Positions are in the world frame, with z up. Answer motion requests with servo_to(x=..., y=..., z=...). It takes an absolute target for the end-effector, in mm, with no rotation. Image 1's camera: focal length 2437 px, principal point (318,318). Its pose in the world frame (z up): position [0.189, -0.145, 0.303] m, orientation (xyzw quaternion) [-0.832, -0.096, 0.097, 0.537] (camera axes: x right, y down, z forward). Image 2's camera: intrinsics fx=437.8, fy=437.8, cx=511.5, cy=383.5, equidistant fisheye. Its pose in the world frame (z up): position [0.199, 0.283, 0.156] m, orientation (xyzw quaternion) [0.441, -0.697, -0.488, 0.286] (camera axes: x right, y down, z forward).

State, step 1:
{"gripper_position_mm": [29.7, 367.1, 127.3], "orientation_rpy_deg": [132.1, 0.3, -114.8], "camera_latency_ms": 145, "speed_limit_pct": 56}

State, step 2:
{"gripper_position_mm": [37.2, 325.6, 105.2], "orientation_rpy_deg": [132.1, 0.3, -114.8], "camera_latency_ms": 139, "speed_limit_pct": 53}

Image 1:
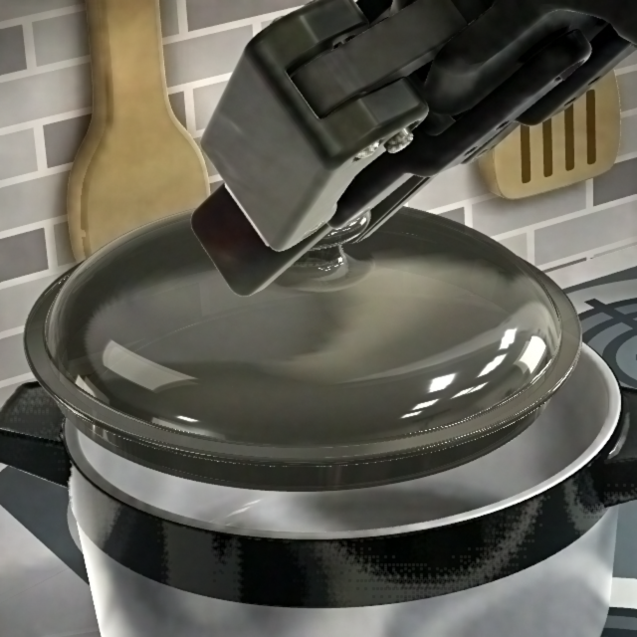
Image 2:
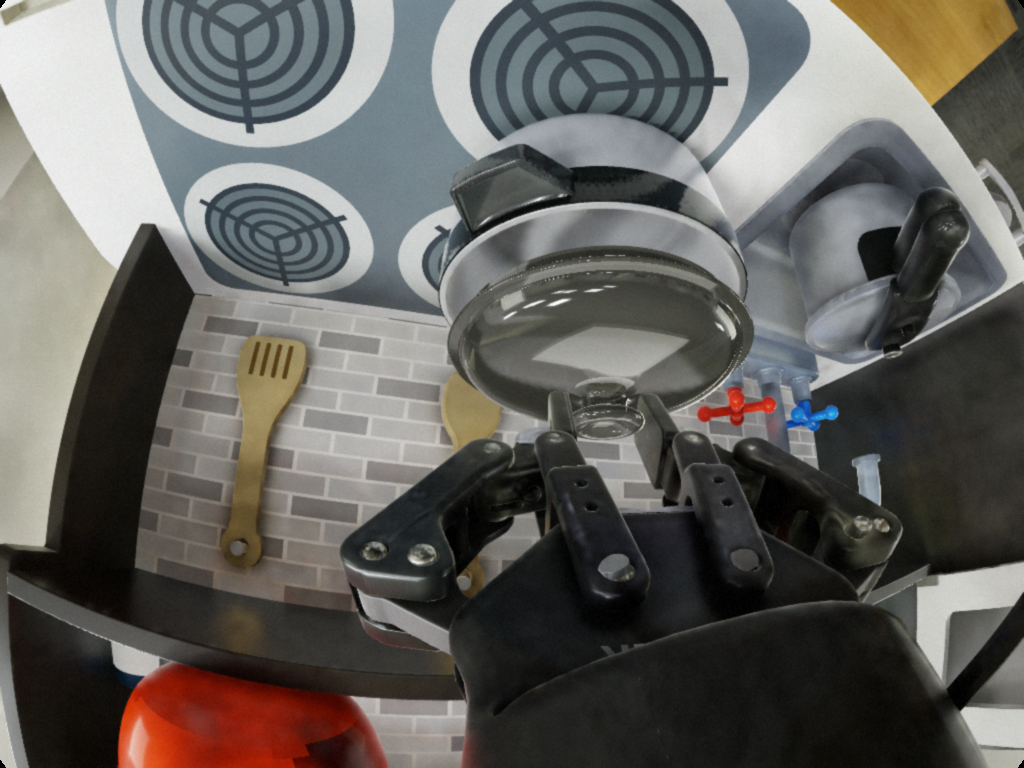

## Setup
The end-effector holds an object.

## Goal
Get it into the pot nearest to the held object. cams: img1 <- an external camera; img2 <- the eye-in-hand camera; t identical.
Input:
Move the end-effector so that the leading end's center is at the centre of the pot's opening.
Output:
servo_to(x=45.8, y=325.2, z=97.1)
